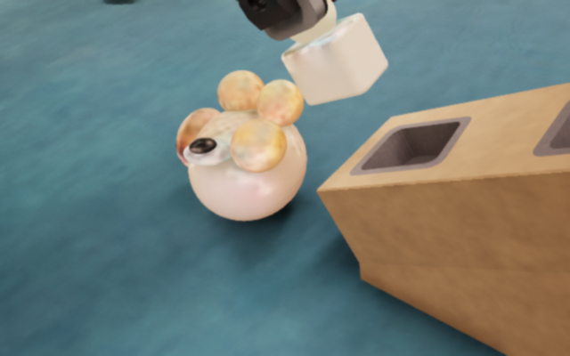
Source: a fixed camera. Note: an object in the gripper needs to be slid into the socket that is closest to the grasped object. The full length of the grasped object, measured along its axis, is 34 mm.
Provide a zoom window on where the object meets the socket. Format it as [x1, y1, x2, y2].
[240, 0, 510, 270]
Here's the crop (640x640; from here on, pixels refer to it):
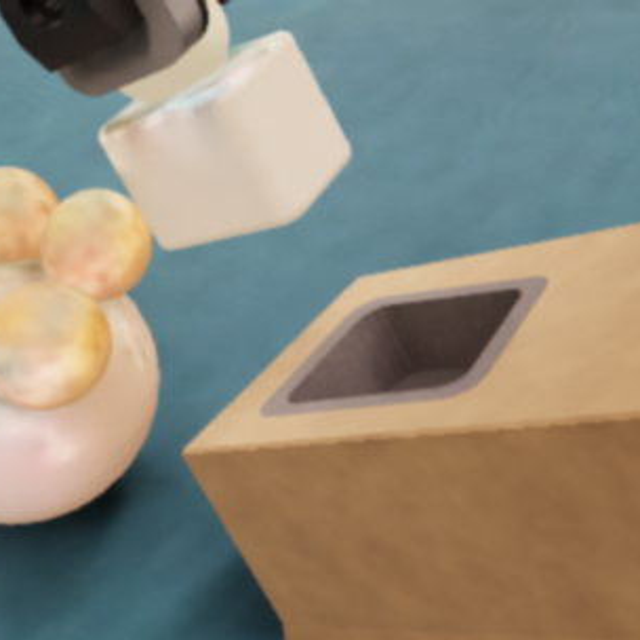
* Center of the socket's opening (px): (409, 343)
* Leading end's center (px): (263, 202)
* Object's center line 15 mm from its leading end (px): (212, 108)
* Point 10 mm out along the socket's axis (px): (375, 279)
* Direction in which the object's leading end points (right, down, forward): [0.50, 0.80, 0.33]
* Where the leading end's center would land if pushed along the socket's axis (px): (335, 333)
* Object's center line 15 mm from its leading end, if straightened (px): (212, 108)

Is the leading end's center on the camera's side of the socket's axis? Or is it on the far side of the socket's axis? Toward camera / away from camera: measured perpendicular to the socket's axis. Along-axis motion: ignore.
Far side

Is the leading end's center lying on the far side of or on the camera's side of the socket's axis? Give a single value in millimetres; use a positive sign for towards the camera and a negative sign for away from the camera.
-17

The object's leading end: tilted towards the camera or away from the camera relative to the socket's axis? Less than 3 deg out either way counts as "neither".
neither
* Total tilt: 1 deg
